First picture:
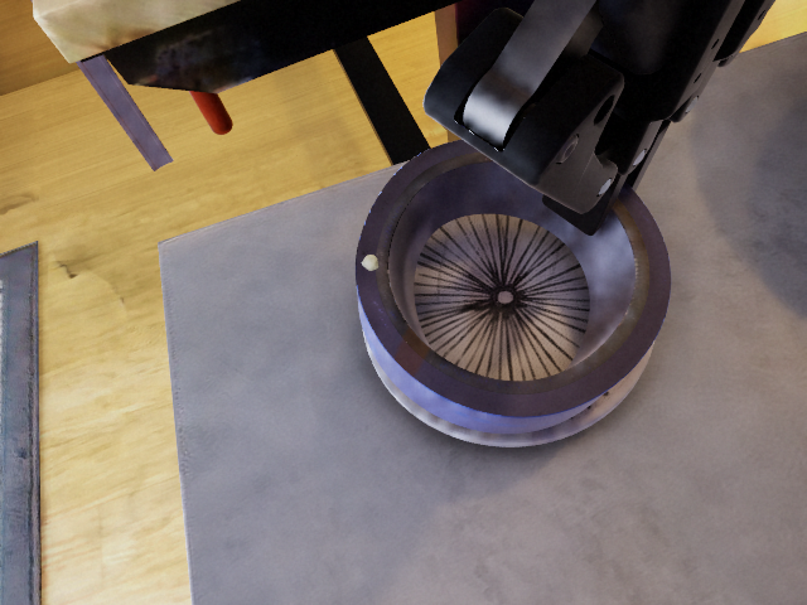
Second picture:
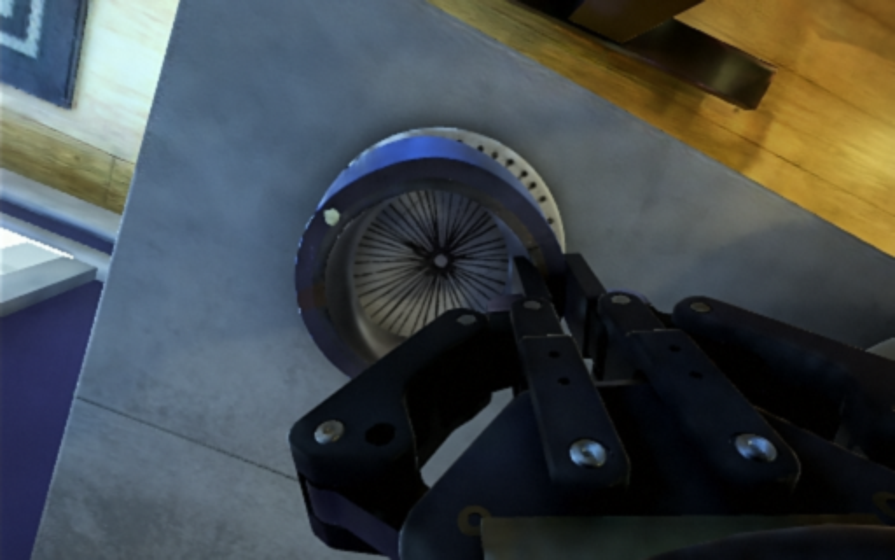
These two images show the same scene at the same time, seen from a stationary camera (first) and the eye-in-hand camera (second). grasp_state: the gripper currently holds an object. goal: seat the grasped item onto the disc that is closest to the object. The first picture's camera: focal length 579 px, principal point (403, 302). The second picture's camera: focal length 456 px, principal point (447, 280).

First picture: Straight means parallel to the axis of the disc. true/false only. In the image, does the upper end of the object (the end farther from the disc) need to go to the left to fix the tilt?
true
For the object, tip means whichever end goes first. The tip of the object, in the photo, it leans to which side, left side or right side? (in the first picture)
left
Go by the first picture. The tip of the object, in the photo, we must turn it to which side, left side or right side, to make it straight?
right
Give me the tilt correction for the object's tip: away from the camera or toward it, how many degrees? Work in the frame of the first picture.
Toward the camera, 7°
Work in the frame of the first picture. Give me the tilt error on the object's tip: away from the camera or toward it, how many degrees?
Away from the camera, 7°
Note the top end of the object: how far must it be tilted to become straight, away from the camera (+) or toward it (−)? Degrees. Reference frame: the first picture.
7°
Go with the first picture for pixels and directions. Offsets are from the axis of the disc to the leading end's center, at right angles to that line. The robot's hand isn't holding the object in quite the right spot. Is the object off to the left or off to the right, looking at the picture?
It's off to the left.
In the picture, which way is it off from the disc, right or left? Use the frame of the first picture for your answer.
left
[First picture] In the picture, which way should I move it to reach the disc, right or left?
right
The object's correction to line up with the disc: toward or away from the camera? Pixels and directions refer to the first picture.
Away
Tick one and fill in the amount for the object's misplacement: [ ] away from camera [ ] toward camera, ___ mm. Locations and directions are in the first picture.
Toward camera, 1.7 mm
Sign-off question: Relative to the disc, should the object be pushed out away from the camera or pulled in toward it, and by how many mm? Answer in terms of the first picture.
Out away from the camera, 1.7 mm
